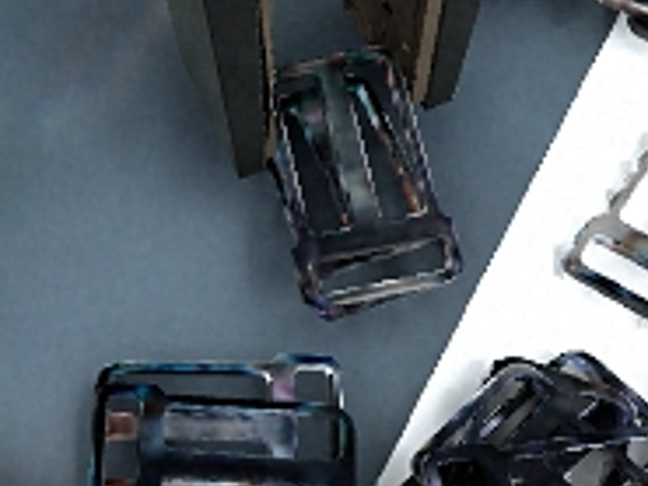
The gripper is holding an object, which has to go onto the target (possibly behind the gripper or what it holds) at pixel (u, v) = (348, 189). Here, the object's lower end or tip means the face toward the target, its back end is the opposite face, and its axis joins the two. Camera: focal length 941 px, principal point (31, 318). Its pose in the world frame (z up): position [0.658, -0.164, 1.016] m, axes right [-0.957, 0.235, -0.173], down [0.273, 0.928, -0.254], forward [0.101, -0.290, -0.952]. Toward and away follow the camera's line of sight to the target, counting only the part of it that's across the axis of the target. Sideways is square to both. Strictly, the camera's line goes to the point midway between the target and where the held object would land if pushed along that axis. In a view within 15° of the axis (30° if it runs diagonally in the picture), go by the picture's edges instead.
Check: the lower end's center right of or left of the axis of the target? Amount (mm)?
0.1 mm left
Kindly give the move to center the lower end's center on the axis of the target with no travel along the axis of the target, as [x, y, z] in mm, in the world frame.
[-0.3, -0.3, 0.0]
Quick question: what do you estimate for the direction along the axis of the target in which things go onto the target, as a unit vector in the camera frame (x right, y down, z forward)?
[0.17, 0.25, 0.95]
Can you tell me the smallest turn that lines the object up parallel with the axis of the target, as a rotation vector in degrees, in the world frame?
[5, 0, 0]
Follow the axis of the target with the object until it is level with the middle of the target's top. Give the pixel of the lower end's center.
(346, 191)
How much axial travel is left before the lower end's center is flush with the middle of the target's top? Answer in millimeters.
5.5 mm
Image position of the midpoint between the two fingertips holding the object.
(309, 74)
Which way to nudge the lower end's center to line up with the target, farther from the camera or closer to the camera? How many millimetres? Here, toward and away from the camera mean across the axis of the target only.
0.4 mm farther
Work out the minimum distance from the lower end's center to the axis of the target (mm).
0.4
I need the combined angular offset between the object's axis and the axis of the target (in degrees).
5
